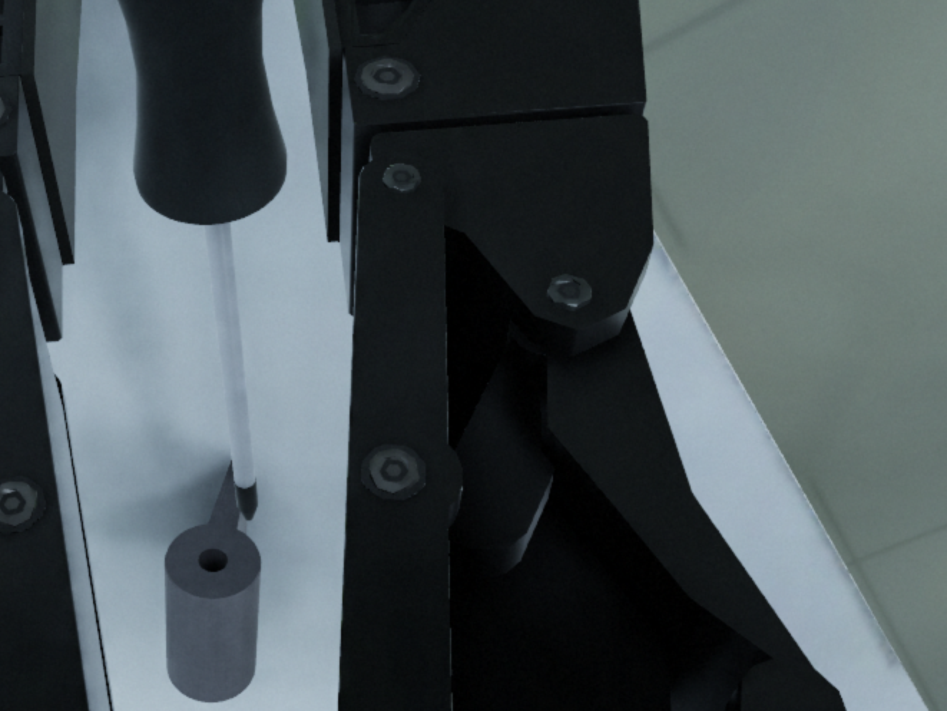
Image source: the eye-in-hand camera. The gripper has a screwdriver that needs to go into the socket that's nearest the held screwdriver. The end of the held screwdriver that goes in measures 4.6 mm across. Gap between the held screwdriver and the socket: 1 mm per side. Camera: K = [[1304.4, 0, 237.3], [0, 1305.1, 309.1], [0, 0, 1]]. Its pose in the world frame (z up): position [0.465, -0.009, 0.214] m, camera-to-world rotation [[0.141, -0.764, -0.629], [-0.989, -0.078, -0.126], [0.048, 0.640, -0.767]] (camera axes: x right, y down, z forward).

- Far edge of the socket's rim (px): (213, 548)
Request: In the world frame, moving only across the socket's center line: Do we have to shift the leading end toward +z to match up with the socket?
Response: No
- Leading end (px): (249, 518)
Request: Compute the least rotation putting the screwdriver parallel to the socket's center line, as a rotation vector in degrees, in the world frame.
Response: [-1, 9, -5]
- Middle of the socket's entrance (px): (212, 560)
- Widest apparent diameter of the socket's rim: 29 px
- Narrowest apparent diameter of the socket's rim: 23 px
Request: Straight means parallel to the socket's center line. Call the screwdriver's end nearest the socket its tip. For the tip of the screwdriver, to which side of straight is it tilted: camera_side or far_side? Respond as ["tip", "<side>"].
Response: ["tip", "far_side"]
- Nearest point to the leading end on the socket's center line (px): (213, 510)
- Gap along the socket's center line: 16.5 mm
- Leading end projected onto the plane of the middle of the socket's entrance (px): (246, 567)
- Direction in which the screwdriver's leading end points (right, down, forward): [0.06, 0.65, 0.75]
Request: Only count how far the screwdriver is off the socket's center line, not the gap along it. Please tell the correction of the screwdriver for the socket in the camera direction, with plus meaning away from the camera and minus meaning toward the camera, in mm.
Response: +1.8 mm
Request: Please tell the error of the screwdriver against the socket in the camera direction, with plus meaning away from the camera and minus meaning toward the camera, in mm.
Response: -1.8 mm
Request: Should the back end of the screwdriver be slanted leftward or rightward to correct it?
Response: It should be slanted rightward.
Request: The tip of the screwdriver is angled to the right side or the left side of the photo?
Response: It is angled to the right side.
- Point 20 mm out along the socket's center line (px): (213, 499)
